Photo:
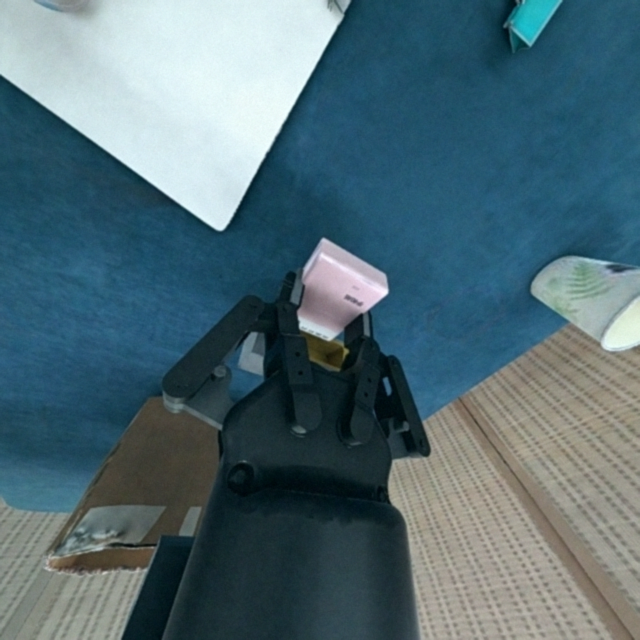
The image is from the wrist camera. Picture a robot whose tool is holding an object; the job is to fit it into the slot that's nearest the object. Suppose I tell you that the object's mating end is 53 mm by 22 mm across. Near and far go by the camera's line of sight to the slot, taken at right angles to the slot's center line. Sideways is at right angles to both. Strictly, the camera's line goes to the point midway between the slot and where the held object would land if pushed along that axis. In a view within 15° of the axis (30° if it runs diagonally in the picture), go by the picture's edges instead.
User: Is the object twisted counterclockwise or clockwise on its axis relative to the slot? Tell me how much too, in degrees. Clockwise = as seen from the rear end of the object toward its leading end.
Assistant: Clockwise, 2°
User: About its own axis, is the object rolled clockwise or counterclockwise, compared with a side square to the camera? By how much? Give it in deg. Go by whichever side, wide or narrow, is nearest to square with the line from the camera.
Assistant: Counterclockwise, 23°
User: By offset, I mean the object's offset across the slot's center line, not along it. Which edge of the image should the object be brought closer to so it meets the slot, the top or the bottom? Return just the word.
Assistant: bottom
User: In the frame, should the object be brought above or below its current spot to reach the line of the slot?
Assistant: Below
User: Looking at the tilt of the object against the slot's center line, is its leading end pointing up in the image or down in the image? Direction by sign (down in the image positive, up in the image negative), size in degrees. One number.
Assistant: 6
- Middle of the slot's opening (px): (319, 347)
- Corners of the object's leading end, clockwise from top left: (282, 303), (330, 324), (329, 342), (276, 321)
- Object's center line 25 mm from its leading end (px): (319, 307)
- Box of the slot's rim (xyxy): [289, 324, 343, 369]
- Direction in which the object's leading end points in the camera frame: [-0.49, 0.52, 0.70]
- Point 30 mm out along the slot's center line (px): (339, 334)
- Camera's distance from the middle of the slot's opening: 19.0 cm
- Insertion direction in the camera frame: [-0.55, 0.44, 0.71]
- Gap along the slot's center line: 3.5 mm
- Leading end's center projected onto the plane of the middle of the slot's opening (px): (304, 324)
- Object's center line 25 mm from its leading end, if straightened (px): (321, 309)
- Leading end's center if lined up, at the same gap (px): (321, 346)
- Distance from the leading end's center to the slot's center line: 24.8 mm
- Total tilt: 6°
